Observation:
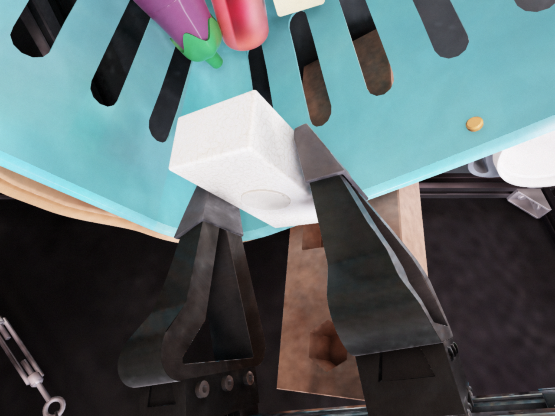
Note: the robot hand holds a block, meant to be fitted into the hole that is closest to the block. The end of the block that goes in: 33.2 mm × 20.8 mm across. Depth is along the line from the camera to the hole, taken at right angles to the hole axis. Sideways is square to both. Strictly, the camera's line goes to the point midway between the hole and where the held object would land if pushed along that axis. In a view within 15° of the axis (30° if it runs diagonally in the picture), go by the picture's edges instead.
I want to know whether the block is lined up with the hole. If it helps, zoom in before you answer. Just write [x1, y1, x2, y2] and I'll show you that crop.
[160, 30, 480, 350]
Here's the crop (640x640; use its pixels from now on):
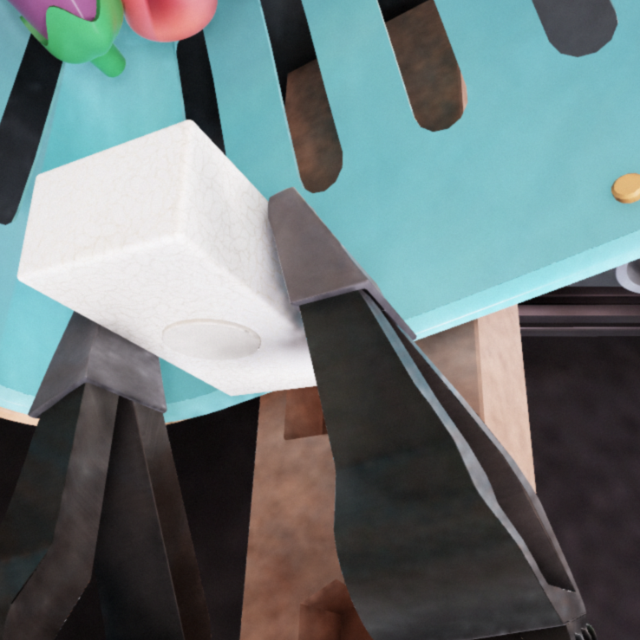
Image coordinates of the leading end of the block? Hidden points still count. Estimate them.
[292, 348]
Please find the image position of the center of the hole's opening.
[341, 392]
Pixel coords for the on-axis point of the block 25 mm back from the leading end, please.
[239, 307]
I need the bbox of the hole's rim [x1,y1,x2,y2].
[283, 340, 404, 440]
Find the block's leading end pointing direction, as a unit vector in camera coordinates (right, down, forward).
[0.51, 0.33, 0.79]
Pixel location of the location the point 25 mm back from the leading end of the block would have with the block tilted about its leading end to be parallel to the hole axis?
[227, 300]
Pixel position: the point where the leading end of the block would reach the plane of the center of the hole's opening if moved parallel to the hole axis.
[336, 380]
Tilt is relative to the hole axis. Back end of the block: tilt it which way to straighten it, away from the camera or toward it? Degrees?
Away from the camera, 9°
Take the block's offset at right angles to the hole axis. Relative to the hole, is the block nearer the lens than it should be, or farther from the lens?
Farther
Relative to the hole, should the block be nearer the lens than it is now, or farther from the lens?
Nearer
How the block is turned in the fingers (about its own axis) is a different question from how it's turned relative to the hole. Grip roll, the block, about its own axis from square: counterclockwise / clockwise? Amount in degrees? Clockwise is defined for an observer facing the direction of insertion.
12° clockwise
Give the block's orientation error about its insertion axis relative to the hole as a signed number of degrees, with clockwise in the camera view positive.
2°
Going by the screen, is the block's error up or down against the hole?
The error is up on the screen.
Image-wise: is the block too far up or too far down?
Too far up
